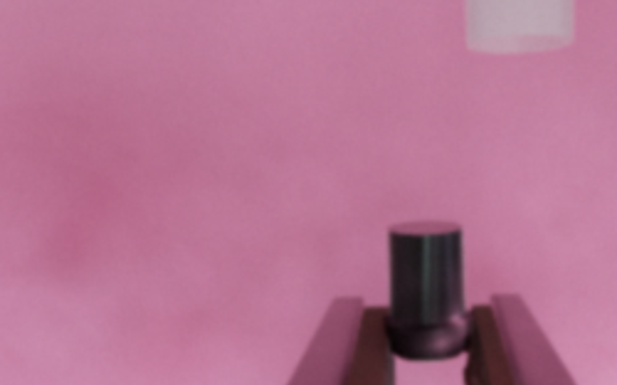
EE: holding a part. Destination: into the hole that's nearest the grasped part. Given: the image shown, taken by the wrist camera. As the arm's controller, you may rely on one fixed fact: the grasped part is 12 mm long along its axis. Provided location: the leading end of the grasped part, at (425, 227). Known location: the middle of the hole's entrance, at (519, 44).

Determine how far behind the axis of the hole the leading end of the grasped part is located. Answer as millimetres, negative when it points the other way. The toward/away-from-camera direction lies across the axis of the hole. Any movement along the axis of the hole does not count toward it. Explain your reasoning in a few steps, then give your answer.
Leading end at (425, 227), hole at (519, 44)
Gap along the axis ≈ 15.8 mm
Pushed straight in, it lands at (417, 43)
Its miss has a component of 4.7 px toward the viewer
Scale that way ≈ 1.98 px/mm
Offset = 4.7 / 1.98 = 2.4 mm
Answer: -2.4
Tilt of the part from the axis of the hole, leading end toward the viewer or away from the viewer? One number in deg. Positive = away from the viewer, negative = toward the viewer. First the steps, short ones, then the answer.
If it were straight, the part would be seen about 94° from end-on
It's seen about 100° from end-on
Its rear end leans 100 - 94 = 6° away from the viewer, so its leading end points toward the viewer
Answer: -6
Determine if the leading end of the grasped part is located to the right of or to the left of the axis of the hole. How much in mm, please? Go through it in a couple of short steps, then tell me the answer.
Leading end at (425, 227), hole at (519, 44)
Gap along the axis ≈ 15.8 mm
Pushed straight in, it lands at (417, 43)
Its miss has a component of 102.7 px to the left
Scale that way ≈ 11.36 px/mm
Offset = 102.7 / 11.36 = 9.0 mm
Answer: Left, 9.0 mm
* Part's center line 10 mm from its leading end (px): (428, 330)
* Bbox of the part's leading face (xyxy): [386, 220, 463, 234]
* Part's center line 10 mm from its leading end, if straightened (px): (429, 333)
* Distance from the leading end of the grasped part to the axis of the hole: 9.4 mm
